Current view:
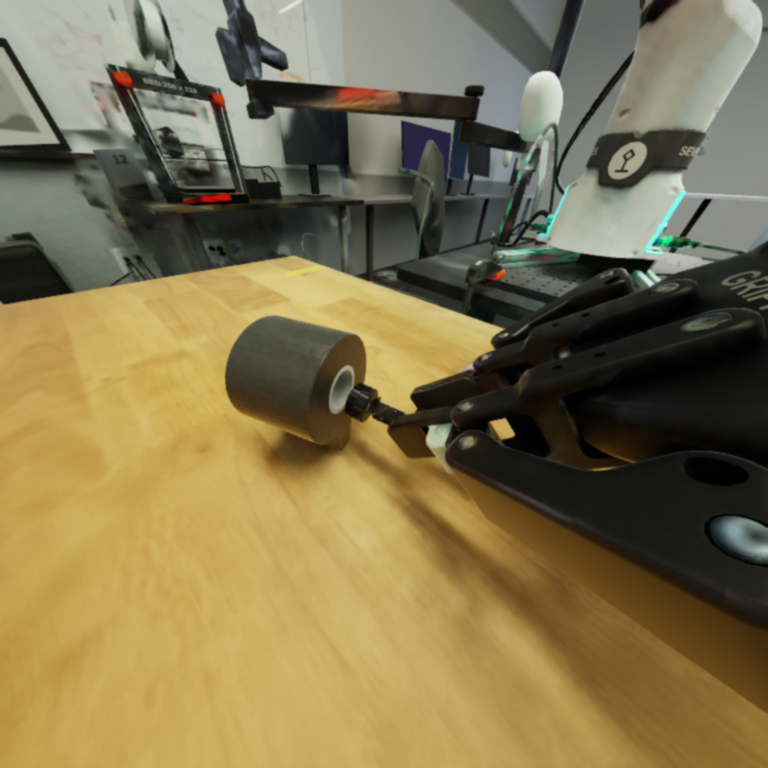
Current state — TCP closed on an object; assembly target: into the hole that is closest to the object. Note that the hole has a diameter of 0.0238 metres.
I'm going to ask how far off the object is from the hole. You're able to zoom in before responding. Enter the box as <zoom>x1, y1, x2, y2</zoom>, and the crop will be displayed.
<zoom>290, 340, 410, 460</zoom>
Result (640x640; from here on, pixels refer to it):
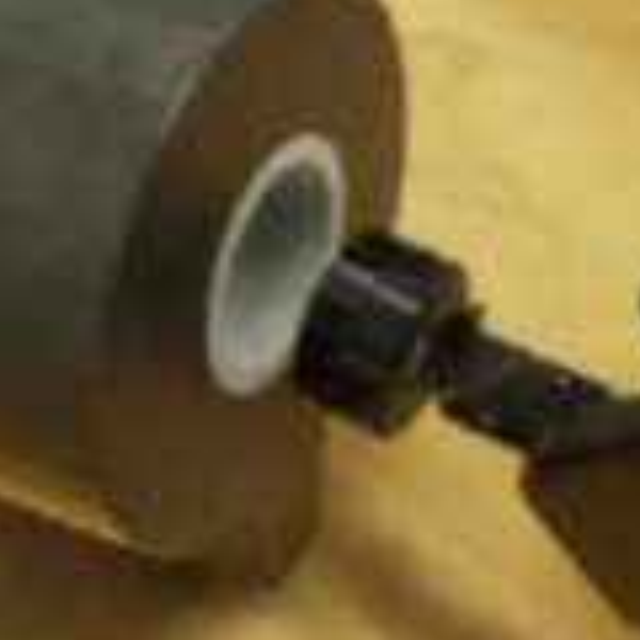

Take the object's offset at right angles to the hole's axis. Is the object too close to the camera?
No.

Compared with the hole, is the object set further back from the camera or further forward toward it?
Further back

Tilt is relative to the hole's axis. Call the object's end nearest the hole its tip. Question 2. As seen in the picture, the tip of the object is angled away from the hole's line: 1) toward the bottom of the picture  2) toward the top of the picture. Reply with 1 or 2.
2

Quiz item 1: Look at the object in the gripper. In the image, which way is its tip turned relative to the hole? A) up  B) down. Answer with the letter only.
A
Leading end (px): (340, 313)
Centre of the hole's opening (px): (281, 265)
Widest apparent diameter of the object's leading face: 187 px
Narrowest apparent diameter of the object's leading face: 70 px
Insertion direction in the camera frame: [-0.92, -0.27, 0.27]
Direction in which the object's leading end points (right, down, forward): [-0.88, -0.36, 0.29]
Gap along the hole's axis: 6.0 mm
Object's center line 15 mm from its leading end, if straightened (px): (463, 352)
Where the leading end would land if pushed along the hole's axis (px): (293, 298)
